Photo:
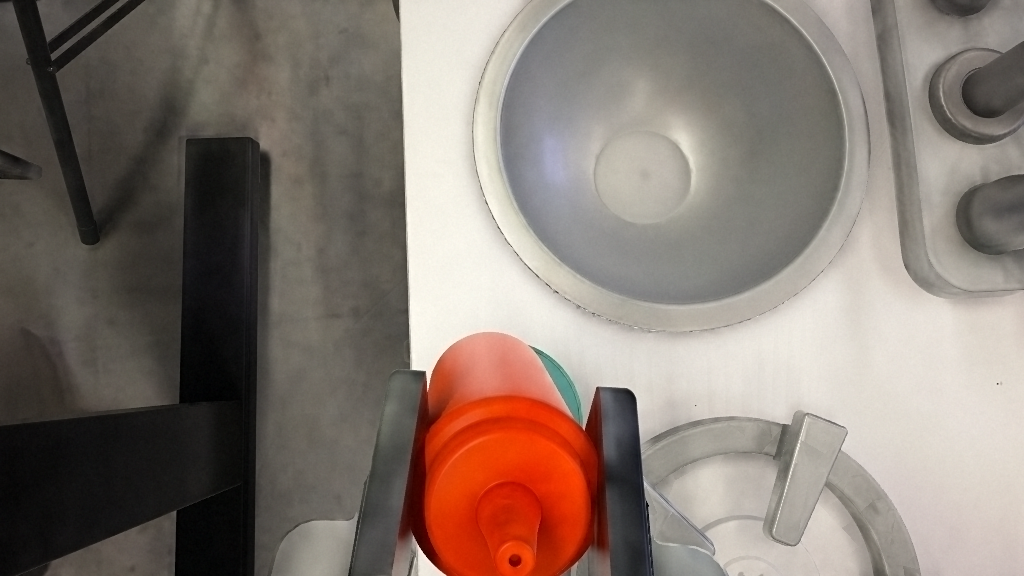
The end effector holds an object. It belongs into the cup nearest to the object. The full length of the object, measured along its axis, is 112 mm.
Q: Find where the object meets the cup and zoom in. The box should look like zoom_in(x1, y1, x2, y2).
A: zoom_in(230, 116, 690, 576)
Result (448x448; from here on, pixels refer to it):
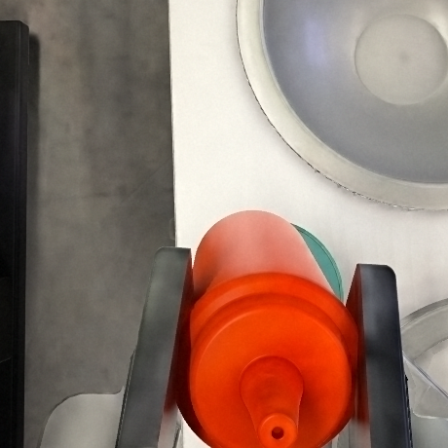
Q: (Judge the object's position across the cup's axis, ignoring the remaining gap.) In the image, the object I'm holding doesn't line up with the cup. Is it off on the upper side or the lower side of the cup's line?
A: upper
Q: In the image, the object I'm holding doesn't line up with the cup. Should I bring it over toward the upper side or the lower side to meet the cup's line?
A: lower
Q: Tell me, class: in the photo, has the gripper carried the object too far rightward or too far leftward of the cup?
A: It has carried it too far leftward.
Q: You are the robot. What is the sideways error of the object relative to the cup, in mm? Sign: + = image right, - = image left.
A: -3.9 mm
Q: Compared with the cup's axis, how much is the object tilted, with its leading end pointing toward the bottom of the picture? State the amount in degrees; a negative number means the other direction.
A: -11
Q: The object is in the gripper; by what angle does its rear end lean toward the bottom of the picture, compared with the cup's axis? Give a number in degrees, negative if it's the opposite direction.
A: 11
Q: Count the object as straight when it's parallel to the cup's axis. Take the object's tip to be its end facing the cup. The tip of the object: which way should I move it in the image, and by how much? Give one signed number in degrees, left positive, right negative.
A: -3°
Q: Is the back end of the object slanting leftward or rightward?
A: It slants rightward.
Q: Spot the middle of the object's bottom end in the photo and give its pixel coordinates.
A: (252, 267)
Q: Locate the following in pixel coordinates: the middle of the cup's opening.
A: (265, 297)
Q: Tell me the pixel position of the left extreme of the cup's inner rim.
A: (190, 297)
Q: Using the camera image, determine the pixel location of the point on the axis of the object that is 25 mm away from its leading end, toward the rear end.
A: (255, 287)
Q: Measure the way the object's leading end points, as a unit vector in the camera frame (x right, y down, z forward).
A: [-0.07, -0.07, 1.00]
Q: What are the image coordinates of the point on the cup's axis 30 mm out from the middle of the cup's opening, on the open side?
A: (265, 304)
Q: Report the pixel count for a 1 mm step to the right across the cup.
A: 3.2
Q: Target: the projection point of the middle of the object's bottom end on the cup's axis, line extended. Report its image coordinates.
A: (265, 299)
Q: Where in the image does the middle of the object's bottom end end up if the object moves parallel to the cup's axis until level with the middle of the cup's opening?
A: (252, 266)
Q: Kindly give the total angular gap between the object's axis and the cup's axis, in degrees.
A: 12
